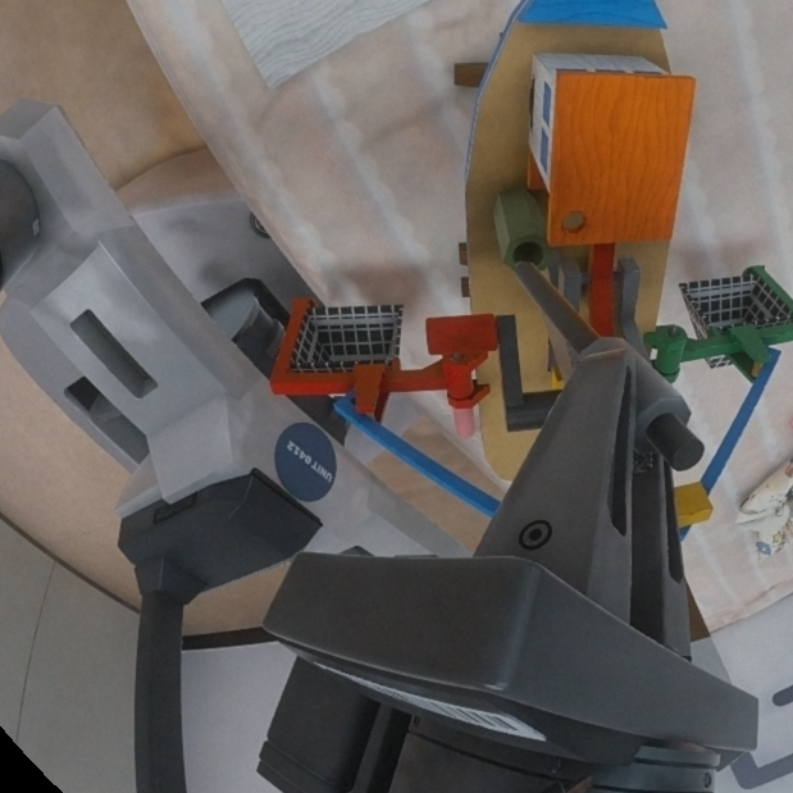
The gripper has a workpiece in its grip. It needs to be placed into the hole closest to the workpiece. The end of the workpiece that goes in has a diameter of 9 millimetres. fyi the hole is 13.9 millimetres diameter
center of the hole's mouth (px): (528, 255)
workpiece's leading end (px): (520, 265)
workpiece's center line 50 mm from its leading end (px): (564, 317)
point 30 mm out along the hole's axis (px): (539, 294)
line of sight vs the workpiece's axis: 26.9°
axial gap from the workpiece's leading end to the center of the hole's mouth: 14.9 mm
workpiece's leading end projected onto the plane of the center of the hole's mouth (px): (516, 247)
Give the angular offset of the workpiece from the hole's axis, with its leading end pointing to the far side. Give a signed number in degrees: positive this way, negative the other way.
8.6
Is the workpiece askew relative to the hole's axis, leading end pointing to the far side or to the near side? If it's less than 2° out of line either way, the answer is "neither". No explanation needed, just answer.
far side
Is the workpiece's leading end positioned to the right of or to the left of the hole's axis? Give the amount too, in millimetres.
left, 4.4 mm
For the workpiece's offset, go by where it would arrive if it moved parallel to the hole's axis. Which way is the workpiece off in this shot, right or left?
It's off to the left.
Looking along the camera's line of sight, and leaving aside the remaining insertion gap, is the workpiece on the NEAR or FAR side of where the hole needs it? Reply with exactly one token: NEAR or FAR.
NEAR
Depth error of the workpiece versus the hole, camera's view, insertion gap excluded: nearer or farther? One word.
nearer
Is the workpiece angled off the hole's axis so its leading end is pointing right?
no
